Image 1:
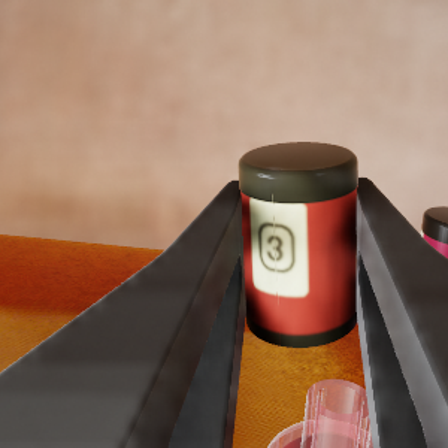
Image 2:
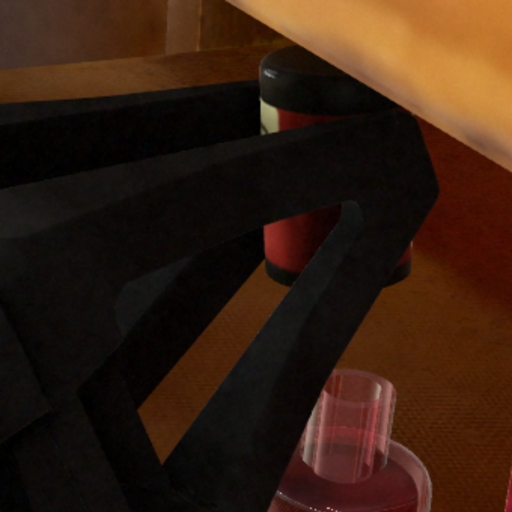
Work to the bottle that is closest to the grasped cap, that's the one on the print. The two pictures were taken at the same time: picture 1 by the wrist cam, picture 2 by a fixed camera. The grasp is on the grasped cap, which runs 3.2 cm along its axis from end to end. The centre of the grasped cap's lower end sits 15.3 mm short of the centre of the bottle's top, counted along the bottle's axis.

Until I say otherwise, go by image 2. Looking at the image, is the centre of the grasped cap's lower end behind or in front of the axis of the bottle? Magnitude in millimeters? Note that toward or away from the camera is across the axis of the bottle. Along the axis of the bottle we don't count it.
8.1 mm behind

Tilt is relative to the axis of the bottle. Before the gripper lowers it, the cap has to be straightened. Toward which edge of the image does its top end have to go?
Right

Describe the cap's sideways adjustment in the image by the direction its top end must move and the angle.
Right, 7°

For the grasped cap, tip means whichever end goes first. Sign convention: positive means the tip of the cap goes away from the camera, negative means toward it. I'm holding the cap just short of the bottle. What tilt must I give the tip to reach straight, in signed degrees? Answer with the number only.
4

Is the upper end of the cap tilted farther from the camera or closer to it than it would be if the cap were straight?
farther

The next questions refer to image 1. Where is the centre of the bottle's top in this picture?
(340, 398)

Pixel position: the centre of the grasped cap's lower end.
(302, 314)

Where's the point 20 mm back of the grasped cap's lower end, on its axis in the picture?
(299, 216)

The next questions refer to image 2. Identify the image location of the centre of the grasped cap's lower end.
(338, 268)

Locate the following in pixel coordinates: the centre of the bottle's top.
(352, 388)

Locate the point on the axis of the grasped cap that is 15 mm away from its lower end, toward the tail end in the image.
(337, 171)

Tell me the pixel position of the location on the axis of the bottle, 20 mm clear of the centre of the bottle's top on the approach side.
(369, 264)

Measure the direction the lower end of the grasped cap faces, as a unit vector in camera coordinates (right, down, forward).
[-0.02, 0.93, 0.36]

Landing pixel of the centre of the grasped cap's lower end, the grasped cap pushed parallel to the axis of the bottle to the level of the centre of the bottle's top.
(326, 361)

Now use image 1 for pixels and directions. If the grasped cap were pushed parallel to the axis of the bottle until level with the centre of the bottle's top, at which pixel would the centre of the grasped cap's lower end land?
(293, 389)

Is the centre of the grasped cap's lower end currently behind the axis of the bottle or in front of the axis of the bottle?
behind

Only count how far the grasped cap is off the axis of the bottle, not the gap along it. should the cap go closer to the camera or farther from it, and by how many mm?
closer to the camera, 0.7 mm
